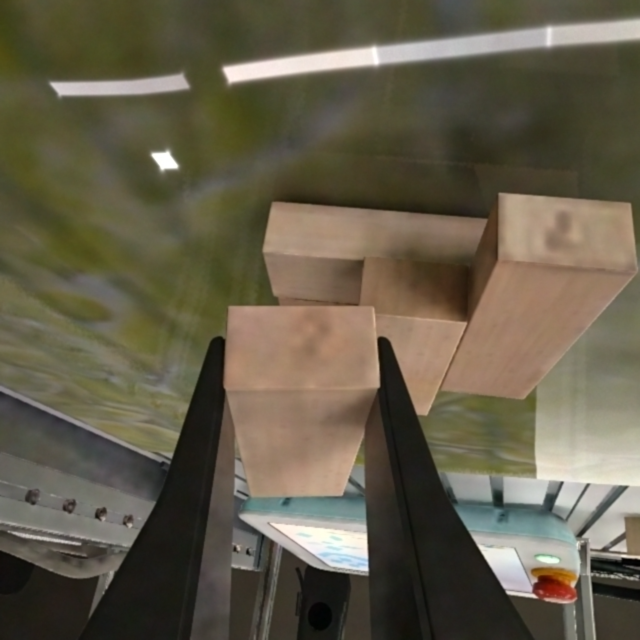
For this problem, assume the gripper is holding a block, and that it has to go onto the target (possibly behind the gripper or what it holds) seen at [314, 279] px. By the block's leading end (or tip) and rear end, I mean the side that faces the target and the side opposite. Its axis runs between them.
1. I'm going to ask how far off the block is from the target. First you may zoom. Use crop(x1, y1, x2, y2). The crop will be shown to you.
crop(140, 110, 520, 490)
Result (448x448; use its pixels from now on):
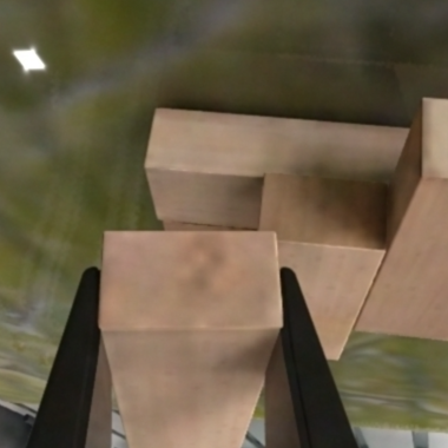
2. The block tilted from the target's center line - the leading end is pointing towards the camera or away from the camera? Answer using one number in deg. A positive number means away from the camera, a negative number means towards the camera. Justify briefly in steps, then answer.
Leading end at x=186, y=330
10 mm back along its center line: x=186, y=383
If it were straight, that would be at x=178, y=383
The difference has a component of 1.1 px towards the camera
At about 1.27 px/mm, that's 1.1 / 1.27 = 0.9 mm
Its rear end leans asin(0.9 / 10) = 5° that way, so its leading end points away from the camera
Answer: +5
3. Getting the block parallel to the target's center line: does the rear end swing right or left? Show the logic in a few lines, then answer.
Leading end at x=186, y=330
10 mm back along its center line: x=186, y=383
If it were straight, that would be at x=178, y=383
The difference has a component of 8.3 px right
At about 5.59 px/mm, that's 8.3 / 5.59 = 1.5 mm
Its rear end leans asin(1.5 / 10) = 9° that way, so its leading end points left
Answer: Left
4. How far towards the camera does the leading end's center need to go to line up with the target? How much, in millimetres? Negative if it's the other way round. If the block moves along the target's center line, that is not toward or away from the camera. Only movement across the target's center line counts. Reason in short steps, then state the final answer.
Leading end at x=186, y=330, target at x=206, y=200
Gap along the axis ≈ 32.8 mm
Pushed straight on, it lands at x=209, y=177
Its miss has a component of 22.7 px towards the camera
Scale that way ≈ 2.29 px/mm
Offset = 22.7 / 2.29 = 9.9 mm
Answer: -9.9
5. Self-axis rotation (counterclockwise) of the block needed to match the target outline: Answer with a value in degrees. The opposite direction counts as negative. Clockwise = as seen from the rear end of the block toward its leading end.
+4
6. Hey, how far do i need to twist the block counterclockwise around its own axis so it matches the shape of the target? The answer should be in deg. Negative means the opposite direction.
+4
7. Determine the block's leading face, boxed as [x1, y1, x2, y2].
[102, 229, 276, 391]
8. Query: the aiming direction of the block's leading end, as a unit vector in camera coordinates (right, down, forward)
[-0.03, -0.88, 0.48]
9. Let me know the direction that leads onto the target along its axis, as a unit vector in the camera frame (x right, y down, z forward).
[0.13, -0.90, 0.41]
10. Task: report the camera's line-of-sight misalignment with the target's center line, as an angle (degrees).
62 degrees
